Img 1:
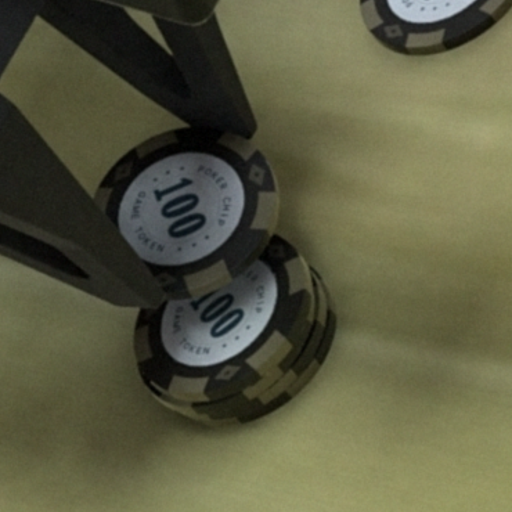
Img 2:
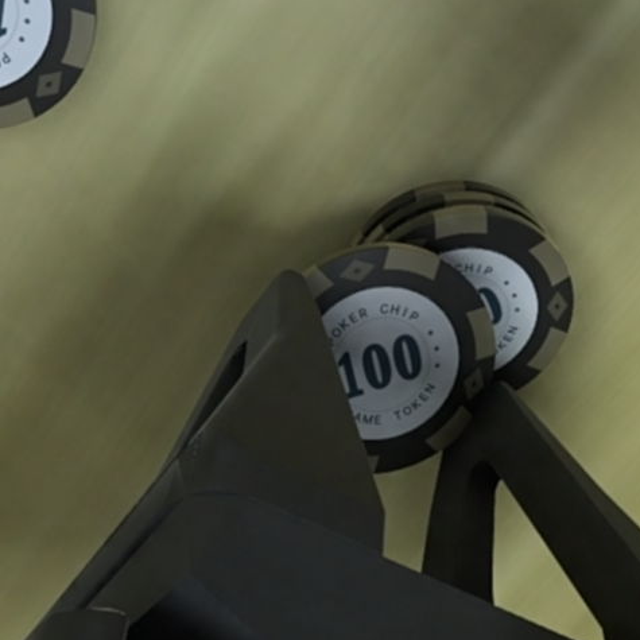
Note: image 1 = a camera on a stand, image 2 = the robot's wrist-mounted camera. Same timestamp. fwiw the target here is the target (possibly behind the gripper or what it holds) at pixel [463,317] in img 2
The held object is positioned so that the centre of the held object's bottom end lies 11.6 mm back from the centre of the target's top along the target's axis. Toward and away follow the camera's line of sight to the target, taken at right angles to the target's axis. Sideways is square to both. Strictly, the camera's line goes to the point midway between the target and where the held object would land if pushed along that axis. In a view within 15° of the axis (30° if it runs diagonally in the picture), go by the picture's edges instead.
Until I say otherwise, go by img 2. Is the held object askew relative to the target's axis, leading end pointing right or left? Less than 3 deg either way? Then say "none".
left
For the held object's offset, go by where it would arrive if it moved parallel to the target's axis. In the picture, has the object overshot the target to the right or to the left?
It has overshot to the left.
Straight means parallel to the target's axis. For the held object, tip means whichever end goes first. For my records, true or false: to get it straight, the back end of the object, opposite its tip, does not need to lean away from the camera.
False
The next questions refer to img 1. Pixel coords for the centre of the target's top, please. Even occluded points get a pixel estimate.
(218, 309)
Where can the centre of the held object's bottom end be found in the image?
(185, 216)
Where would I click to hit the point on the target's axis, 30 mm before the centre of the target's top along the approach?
(145, 227)
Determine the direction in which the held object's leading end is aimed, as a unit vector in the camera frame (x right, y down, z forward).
[0.30, 0.50, 0.81]
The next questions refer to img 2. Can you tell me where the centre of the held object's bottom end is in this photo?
(376, 358)
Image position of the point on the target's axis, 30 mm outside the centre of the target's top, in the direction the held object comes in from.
(497, 413)
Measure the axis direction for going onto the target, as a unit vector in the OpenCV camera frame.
[-0.09, -0.55, 0.83]
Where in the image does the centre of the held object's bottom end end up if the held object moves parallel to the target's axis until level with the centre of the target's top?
(368, 323)
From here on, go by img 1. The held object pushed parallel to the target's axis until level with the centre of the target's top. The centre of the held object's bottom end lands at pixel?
(212, 248)
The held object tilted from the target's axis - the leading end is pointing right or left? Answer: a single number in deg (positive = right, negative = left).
-7
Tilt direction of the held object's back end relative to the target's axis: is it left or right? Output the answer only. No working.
right
